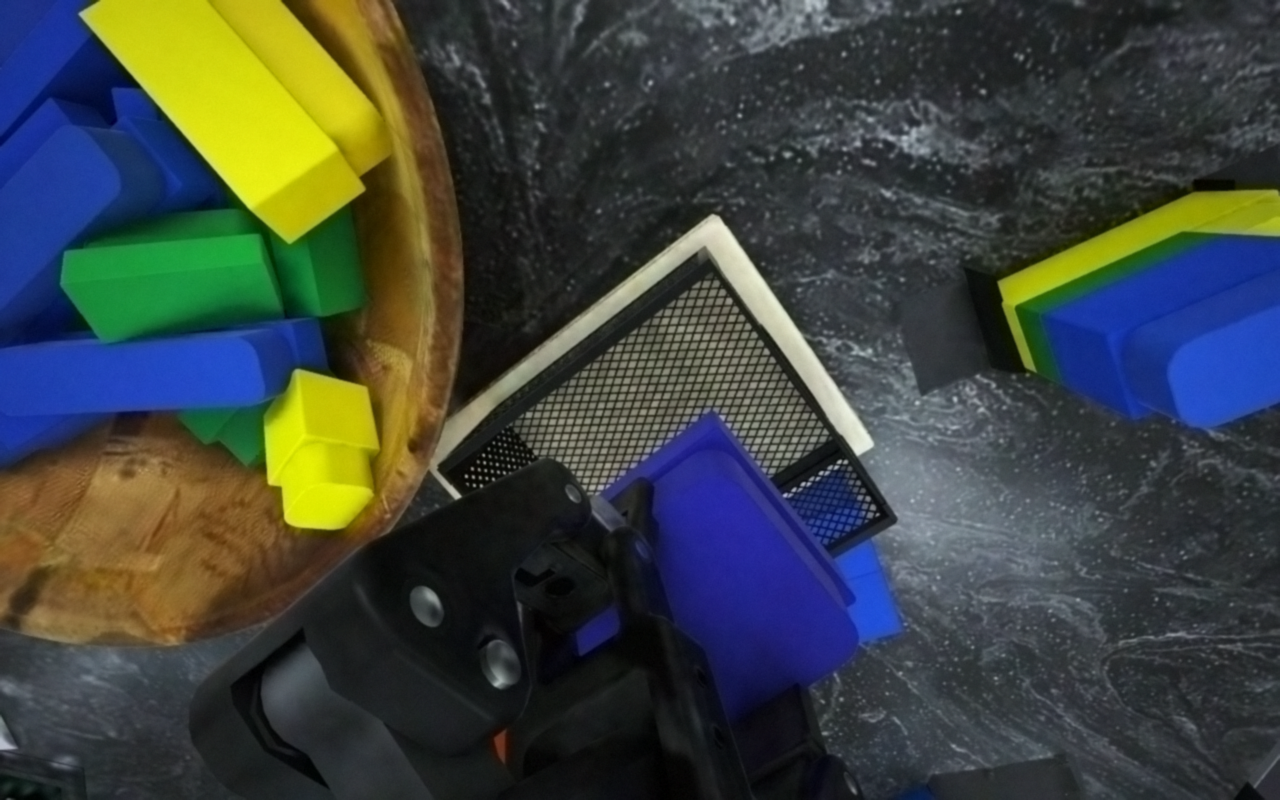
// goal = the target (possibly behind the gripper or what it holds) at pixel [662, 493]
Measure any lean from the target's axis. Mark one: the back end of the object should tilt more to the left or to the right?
left
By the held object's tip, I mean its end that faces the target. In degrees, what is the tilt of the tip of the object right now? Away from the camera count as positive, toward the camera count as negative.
+4°
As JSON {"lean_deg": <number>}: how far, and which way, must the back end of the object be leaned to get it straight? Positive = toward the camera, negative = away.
{"lean_deg": -4}
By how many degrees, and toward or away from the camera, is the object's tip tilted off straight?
4 degrees, away from the camera.
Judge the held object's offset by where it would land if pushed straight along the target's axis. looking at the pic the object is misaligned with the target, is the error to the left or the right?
to the right
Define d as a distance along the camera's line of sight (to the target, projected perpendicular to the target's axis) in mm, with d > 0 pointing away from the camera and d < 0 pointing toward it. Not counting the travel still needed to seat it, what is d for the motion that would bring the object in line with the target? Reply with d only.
-14
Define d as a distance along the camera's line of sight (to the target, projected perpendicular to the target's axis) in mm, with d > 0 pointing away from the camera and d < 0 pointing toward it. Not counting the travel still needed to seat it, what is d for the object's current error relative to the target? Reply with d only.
14
